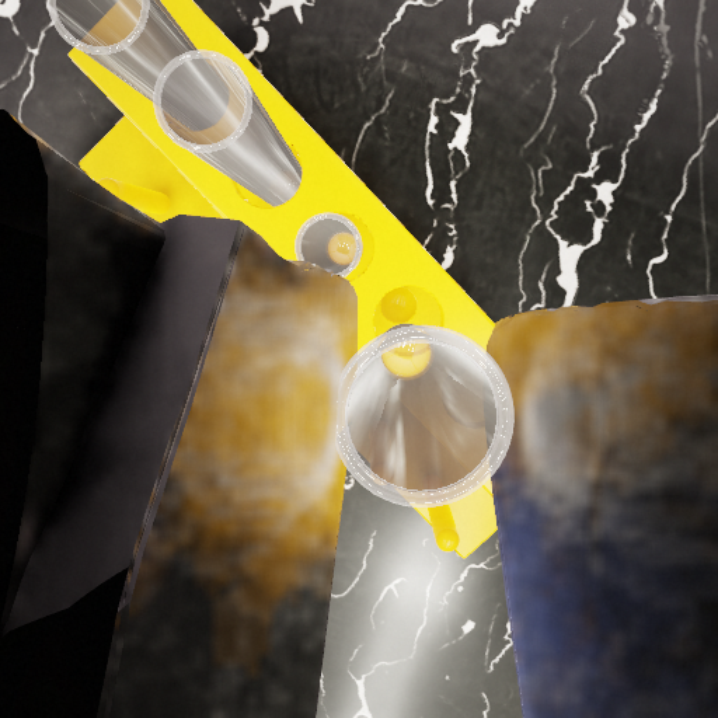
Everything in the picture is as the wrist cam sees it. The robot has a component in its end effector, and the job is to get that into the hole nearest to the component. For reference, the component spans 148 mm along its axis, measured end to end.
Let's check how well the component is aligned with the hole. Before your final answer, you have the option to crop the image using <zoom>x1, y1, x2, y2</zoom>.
<zoom>320, 250, 490, 420</zoom>
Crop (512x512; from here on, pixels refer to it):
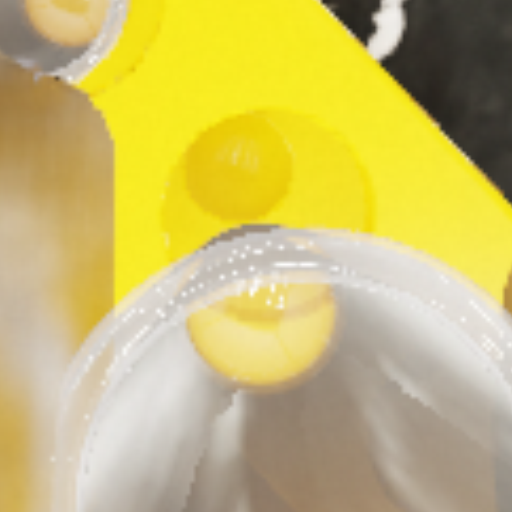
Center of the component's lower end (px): (259,306)
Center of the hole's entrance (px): (267,215)
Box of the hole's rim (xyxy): [162, 109, 373, 320]
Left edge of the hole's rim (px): (161,215)
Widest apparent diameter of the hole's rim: 213 px
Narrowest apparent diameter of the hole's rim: 208 px
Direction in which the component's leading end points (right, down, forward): [0.05, -0.05, 1.00]
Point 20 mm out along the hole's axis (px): (278,233)
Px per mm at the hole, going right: 9.6
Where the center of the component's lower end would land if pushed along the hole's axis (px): (243,266)
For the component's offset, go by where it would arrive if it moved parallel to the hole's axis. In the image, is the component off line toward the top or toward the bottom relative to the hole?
Toward the bottom
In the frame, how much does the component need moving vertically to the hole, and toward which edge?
5.3 mm, toward the top edge
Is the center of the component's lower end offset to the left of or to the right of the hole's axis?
Left
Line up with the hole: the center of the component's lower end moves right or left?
Right
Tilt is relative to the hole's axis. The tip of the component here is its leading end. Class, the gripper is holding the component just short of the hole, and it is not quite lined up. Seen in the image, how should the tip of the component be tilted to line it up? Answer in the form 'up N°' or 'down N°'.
up 4.9°
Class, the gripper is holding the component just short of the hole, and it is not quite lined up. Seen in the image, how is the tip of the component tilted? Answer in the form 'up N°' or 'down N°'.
down 4.9°
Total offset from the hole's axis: 5.9 mm
